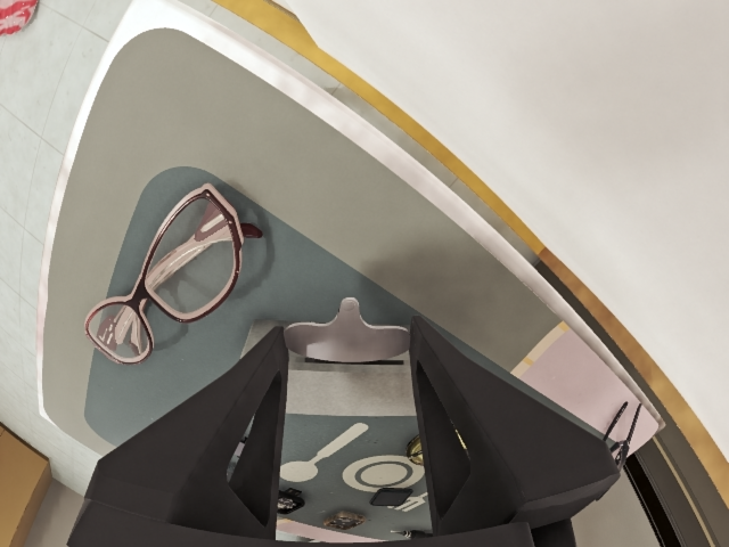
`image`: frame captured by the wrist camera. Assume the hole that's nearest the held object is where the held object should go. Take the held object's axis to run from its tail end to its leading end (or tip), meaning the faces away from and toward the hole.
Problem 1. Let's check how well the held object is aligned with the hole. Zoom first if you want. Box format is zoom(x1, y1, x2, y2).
zoom(180, 267, 460, 547)
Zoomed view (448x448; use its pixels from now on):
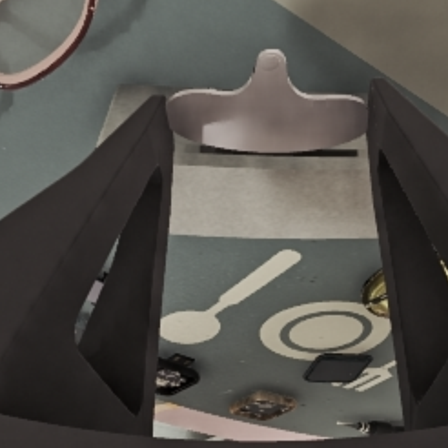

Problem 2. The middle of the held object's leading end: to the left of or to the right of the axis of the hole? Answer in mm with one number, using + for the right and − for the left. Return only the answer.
-3.7

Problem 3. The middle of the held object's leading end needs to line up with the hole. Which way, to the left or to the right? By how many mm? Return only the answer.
right, 3.7 mm
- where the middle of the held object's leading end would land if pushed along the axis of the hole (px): (261, 219)
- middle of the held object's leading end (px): (264, 150)

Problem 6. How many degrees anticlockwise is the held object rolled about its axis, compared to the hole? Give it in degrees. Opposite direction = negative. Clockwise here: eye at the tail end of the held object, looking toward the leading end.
1

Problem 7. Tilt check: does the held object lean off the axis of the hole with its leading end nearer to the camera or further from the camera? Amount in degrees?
further, 3 deg
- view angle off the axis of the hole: 46 deg

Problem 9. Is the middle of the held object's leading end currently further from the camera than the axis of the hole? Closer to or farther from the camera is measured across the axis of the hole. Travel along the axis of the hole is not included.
no
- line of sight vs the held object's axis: 43 deg
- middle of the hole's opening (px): (279, 152)
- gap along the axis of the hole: 24.1 mm
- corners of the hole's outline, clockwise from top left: (199, 145), (357, 149), (359, 157), (198, 153)
